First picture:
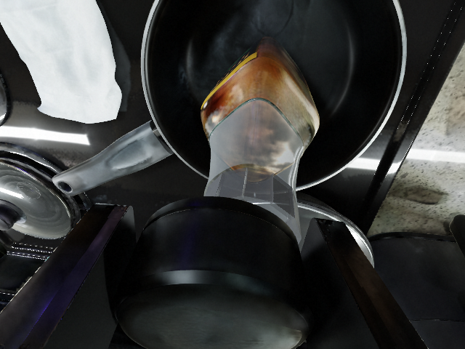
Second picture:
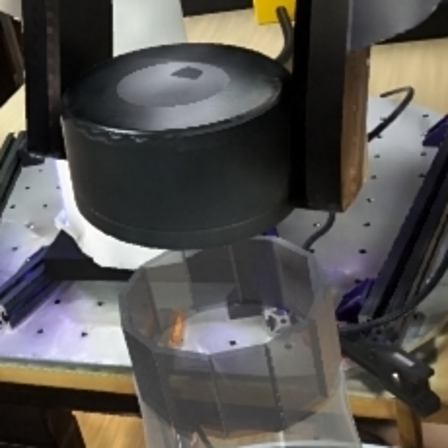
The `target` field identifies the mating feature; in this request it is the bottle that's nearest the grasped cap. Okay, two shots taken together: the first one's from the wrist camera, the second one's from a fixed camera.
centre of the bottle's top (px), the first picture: (246, 236)
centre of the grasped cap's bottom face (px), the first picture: (221, 249)
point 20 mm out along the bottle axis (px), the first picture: (239, 296)
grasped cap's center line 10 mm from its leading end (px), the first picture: (218, 286)
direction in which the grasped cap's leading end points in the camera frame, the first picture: [0.03, -0.58, 0.81]
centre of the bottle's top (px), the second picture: (219, 289)
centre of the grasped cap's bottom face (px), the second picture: (184, 187)
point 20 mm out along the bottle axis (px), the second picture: (196, 185)
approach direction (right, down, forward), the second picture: [0.27, 0.88, 0.39]
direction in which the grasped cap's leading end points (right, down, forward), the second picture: [0.17, 0.88, 0.44]
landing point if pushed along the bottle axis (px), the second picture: (199, 254)
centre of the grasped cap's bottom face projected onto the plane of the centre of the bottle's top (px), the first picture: (229, 211)
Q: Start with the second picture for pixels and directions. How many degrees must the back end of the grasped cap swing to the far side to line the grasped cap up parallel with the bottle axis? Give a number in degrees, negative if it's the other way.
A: 2
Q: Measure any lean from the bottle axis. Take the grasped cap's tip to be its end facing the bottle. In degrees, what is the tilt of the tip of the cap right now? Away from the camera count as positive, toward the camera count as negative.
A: +2°
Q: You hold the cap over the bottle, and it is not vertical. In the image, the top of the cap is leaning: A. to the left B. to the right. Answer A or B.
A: B
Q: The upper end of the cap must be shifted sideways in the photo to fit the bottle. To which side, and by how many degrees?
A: Left, 6°
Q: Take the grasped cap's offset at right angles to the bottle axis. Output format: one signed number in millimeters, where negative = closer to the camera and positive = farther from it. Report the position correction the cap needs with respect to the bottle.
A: -11.7
